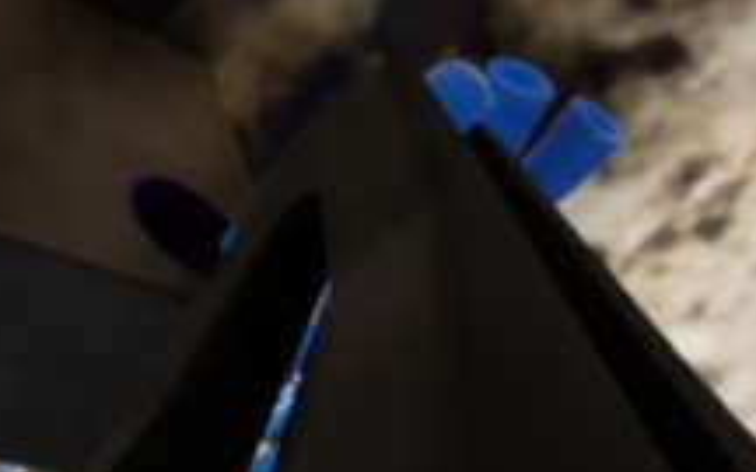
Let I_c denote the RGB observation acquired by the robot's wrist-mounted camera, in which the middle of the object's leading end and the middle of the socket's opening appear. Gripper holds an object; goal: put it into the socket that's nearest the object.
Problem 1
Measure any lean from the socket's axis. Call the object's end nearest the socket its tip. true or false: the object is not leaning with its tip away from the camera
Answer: false
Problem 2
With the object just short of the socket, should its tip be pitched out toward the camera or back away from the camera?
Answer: Out toward the camera
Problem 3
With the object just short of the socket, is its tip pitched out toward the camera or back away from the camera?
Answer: Back away from the camera
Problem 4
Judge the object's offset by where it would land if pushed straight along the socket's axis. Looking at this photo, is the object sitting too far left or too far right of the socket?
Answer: It's sitting too far right.
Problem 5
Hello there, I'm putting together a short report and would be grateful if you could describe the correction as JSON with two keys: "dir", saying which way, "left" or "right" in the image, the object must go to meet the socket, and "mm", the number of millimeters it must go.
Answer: {"dir": "left", "mm": 7.8}
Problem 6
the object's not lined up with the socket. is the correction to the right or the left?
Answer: to the left
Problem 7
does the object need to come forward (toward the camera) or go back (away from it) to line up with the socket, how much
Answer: back, 3.0 mm
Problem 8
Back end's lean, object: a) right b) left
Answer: a
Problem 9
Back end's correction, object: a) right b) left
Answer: b
